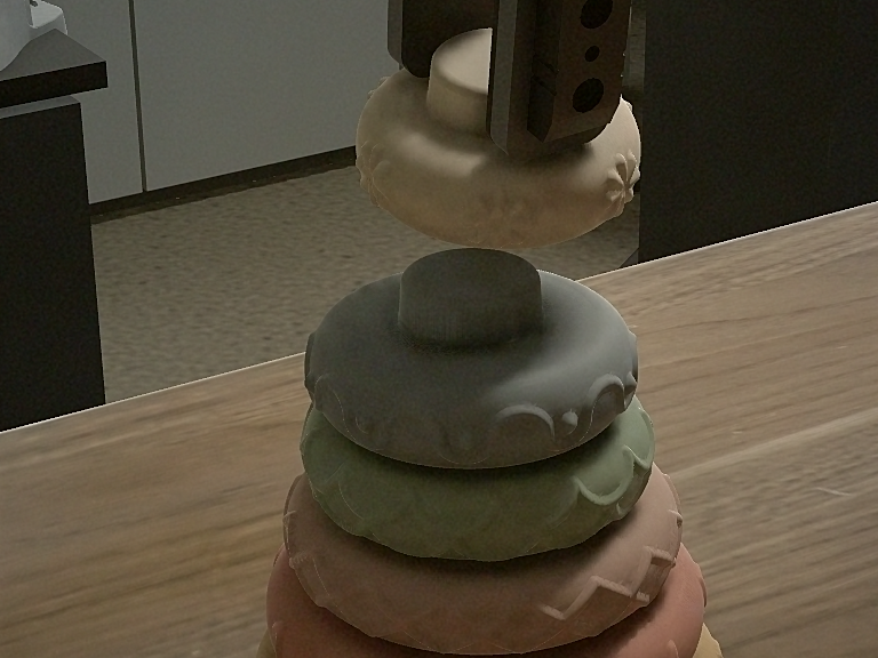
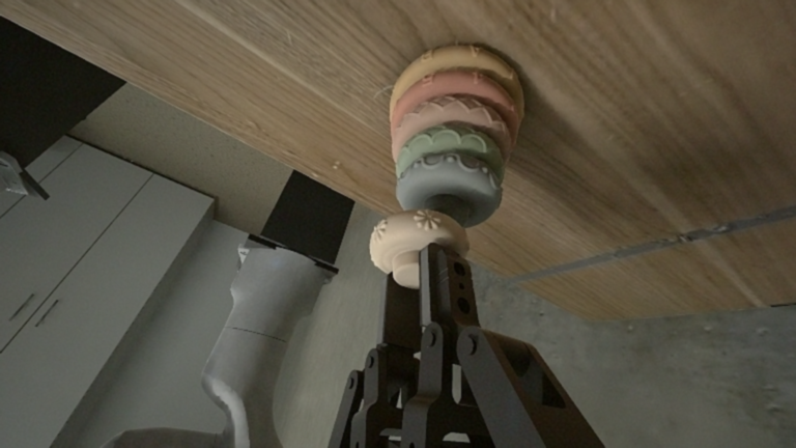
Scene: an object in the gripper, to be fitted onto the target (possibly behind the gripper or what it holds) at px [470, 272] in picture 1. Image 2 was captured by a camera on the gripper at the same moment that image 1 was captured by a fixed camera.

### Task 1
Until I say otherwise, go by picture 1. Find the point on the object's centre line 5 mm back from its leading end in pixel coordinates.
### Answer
(497, 162)
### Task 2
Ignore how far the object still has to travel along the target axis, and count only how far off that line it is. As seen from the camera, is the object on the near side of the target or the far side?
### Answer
far
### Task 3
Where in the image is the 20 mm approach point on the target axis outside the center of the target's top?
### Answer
(470, 169)
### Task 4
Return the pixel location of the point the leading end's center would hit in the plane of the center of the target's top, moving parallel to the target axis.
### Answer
(495, 245)
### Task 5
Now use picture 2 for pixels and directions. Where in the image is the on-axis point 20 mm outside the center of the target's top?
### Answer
(440, 251)
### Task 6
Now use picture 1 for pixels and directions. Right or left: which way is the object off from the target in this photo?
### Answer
It's off to the right.
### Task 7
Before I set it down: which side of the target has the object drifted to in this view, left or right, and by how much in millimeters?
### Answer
Right, 5 millimeters
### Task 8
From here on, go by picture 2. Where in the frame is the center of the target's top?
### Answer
(444, 220)
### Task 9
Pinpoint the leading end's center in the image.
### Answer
(418, 235)
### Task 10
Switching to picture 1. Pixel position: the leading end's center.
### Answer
(495, 185)
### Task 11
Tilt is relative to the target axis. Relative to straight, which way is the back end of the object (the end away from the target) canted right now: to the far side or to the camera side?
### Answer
Camera side
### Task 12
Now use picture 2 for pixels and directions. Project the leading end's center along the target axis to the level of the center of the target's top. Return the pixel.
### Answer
(421, 217)
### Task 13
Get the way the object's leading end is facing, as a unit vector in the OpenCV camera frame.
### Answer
[0.04, -0.78, 0.62]
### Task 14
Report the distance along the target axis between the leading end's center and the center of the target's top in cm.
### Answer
1.2 cm
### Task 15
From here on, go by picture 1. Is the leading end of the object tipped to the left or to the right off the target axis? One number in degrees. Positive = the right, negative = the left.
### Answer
-3
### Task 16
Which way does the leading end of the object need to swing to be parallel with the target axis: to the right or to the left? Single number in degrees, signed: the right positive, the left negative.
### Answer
+3
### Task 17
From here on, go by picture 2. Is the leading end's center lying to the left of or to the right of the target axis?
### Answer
Left
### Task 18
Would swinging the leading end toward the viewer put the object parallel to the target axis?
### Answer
Yes
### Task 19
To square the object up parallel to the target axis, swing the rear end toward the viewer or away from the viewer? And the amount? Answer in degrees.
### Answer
7° away
